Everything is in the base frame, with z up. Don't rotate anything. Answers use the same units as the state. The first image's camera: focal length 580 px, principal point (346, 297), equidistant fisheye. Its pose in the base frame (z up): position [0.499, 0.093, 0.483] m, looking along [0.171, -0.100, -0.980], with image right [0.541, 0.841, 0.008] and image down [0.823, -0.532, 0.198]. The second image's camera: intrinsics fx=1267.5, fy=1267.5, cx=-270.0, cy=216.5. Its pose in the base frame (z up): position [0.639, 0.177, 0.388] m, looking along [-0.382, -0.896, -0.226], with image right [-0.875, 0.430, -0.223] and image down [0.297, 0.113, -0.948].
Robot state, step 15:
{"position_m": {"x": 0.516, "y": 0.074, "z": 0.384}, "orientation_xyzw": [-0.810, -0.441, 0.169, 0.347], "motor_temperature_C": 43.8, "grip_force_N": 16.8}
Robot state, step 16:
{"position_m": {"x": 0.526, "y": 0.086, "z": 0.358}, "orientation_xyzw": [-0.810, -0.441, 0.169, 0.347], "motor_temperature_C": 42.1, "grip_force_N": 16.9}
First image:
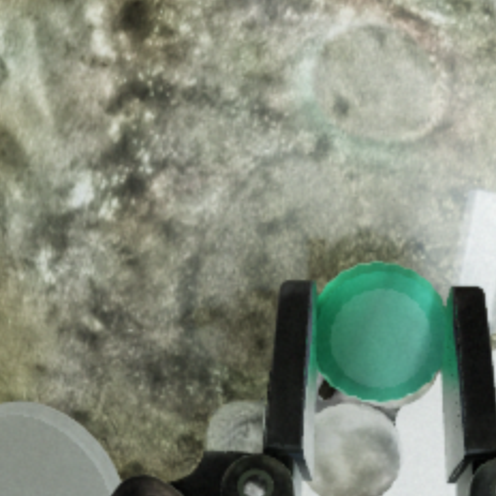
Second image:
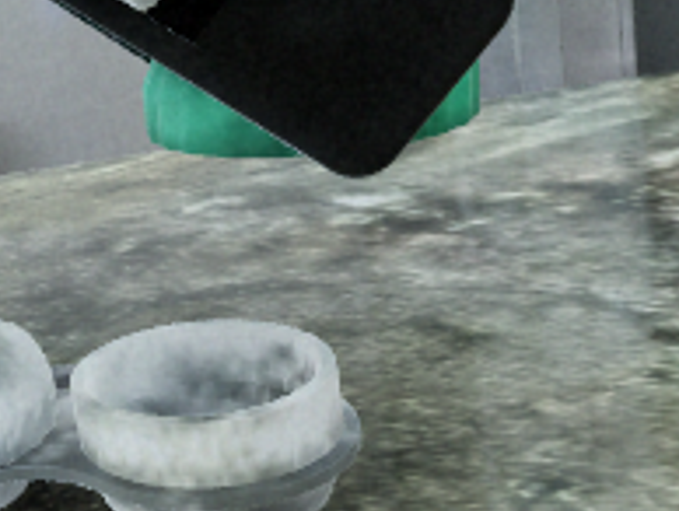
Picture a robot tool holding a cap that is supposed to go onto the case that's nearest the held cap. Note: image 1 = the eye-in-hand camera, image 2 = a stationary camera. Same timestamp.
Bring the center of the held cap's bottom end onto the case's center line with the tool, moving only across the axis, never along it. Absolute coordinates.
{"x": 0.542, "y": 0.082, "z": 0.358}
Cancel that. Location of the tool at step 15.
{"x": 0.516, "y": 0.074, "z": 0.384}
